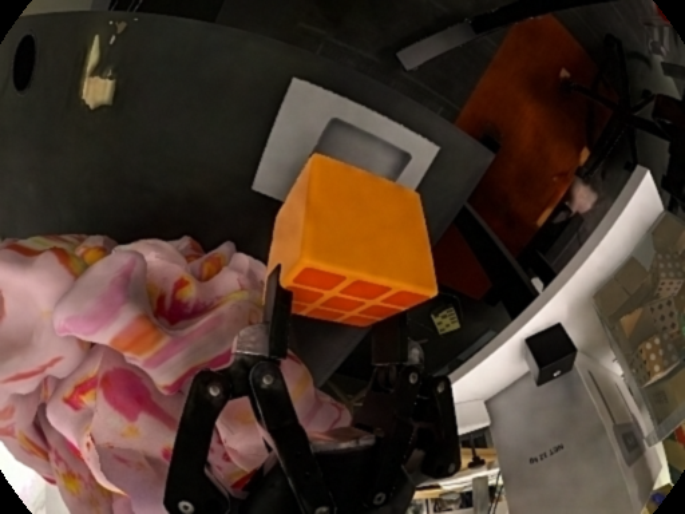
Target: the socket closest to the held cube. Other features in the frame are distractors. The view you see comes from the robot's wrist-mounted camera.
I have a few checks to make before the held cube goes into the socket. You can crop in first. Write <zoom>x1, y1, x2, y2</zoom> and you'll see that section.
<zoom>160, 90, 440, 370</zoom>
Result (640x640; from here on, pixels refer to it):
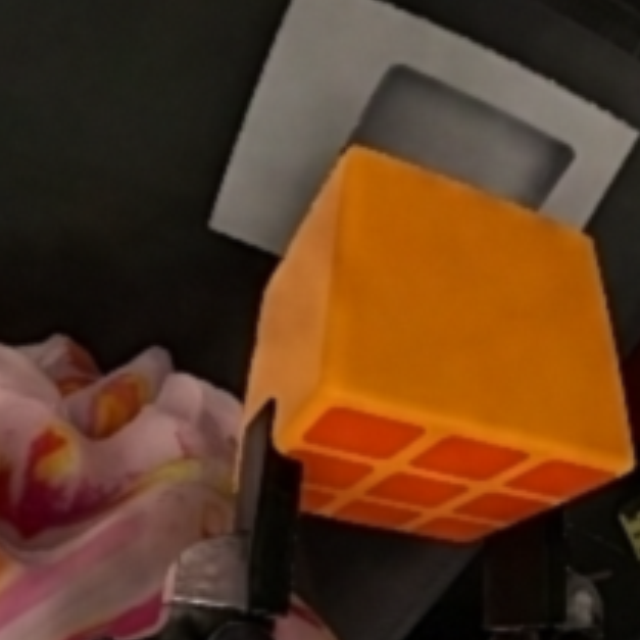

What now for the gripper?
Tilt the held cube's tail end 26.1° toward the camera, pivoting on its leading end. Shift the held cube 3.8 mm right and 5.5 mm toward the camera. Then slide it straight in.

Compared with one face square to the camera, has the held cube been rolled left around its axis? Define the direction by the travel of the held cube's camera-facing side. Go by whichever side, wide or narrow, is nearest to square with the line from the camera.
no

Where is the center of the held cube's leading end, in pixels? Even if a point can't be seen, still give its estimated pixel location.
[417, 259]

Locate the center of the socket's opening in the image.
[437, 186]

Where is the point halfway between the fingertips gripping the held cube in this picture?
[407, 427]

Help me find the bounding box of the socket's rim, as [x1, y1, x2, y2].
[303, 54, 577, 306]

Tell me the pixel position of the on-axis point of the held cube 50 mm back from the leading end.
[403, 461]

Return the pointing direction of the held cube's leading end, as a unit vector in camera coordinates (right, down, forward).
[0.06, -0.86, 0.50]

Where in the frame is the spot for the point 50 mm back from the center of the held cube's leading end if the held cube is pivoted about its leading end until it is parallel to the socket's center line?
[407, 378]

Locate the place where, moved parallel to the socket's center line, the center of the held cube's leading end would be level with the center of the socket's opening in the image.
[423, 203]
